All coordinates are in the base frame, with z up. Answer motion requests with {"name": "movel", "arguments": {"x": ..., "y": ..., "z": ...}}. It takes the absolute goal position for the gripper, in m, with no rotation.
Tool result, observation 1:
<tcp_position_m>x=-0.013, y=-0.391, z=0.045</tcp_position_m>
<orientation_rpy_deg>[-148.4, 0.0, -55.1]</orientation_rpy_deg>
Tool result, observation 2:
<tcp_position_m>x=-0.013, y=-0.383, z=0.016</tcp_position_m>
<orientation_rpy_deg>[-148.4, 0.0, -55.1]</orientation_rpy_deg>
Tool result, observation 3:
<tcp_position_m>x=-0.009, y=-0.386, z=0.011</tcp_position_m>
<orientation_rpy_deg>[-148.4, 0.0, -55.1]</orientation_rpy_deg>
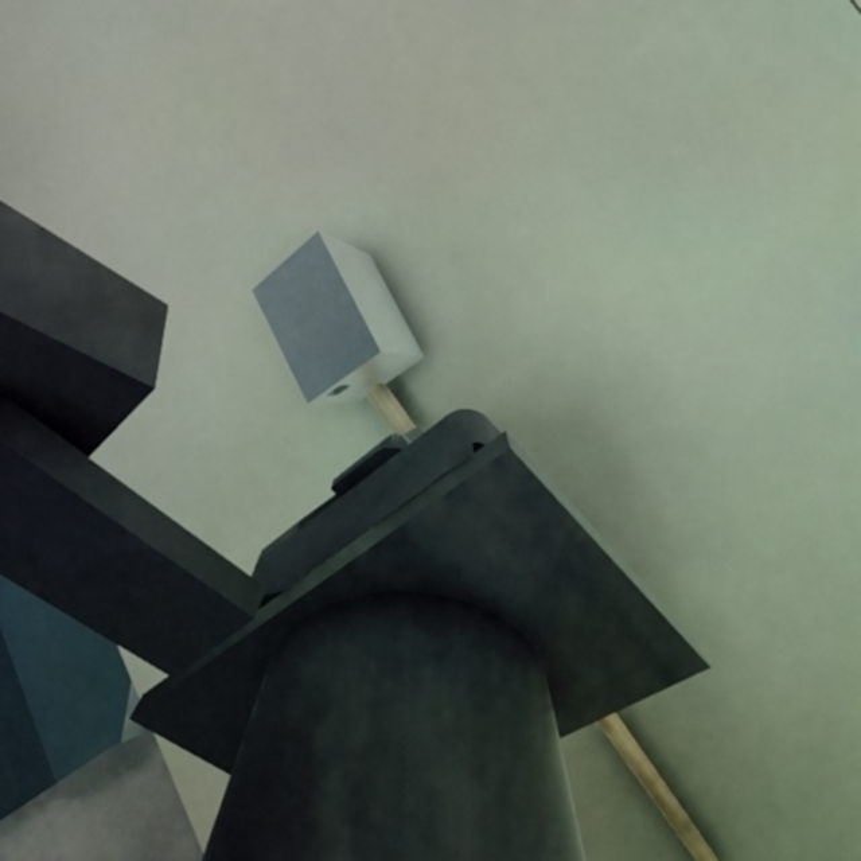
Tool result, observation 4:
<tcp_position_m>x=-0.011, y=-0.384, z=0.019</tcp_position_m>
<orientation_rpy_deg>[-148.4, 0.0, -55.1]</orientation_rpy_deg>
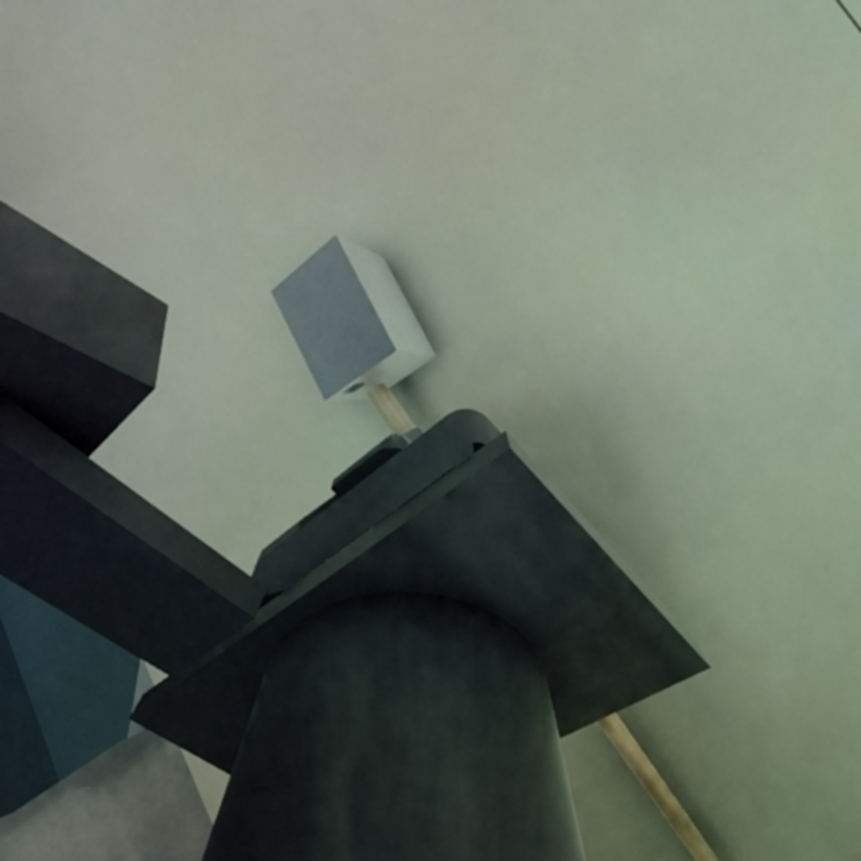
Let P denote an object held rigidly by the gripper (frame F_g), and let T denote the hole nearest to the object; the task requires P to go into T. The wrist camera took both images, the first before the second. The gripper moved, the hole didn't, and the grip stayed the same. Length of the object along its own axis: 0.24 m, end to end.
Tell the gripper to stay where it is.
{"name": "movel", "arguments": {"x": -0.011, "y": -0.384, "z": 0.019}}
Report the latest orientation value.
[-148.4, 0.0, -55.1]
